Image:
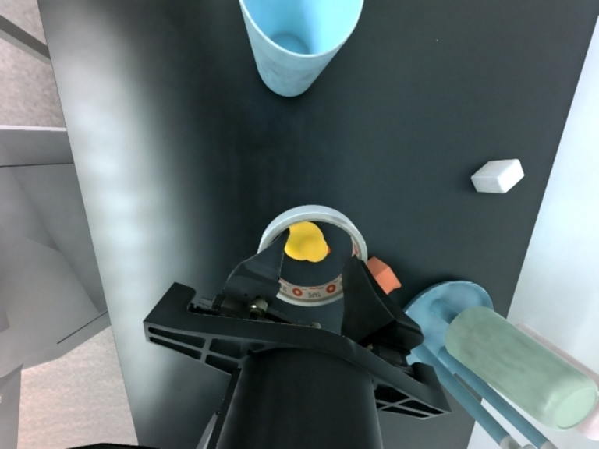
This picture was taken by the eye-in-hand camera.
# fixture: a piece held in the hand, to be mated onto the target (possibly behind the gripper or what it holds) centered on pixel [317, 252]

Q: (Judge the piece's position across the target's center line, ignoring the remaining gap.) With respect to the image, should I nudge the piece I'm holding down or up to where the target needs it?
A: down
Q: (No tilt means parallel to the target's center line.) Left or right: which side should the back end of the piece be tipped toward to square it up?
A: Right
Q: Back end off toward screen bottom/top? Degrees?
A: Toward screen bottom, 10.9°
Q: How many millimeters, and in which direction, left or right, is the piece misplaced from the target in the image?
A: 12 mm, left
